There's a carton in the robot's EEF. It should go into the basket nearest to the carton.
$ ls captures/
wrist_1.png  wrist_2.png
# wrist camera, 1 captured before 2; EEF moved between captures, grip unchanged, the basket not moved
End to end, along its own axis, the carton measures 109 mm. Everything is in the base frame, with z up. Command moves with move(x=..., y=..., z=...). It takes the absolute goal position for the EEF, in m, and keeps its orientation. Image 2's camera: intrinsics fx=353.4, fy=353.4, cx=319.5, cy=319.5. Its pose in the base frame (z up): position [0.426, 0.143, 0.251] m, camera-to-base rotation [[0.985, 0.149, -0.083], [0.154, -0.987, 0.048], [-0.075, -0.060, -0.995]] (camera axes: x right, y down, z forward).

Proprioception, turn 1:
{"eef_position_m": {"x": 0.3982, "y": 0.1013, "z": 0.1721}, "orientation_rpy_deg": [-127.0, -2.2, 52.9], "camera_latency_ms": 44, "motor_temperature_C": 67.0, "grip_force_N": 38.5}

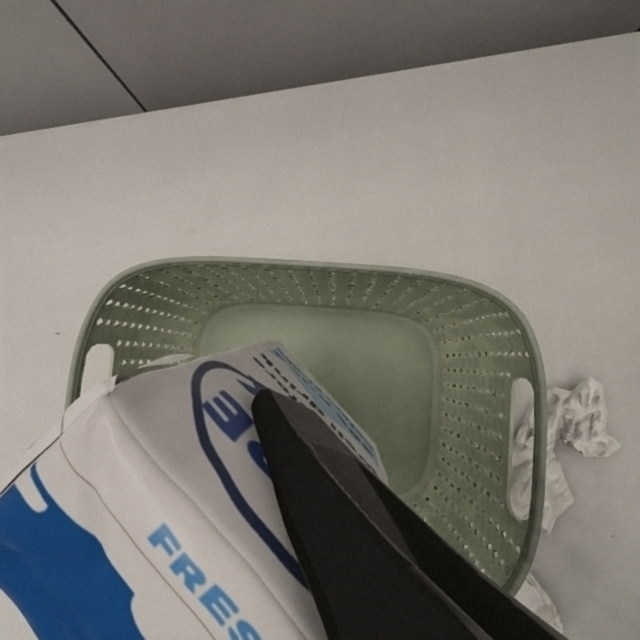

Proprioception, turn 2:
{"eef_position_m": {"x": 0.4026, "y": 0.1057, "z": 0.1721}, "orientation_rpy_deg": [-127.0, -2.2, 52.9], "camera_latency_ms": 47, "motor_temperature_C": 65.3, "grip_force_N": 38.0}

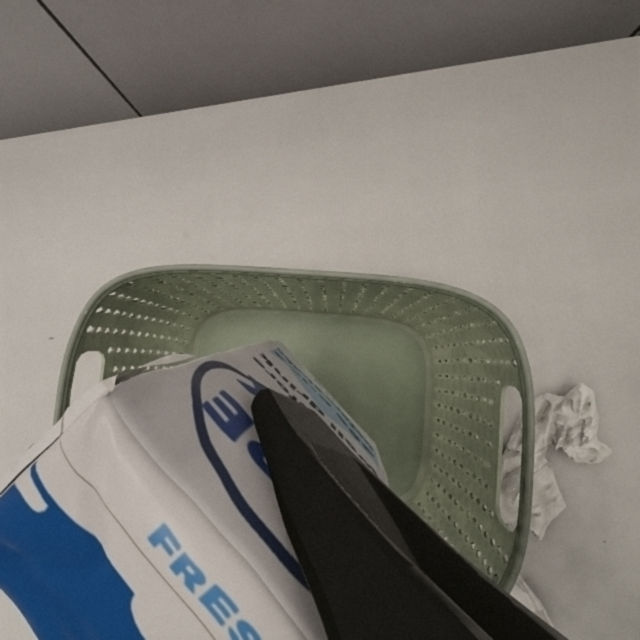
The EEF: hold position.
move(x=0.4026, y=0.1057, z=0.1721)
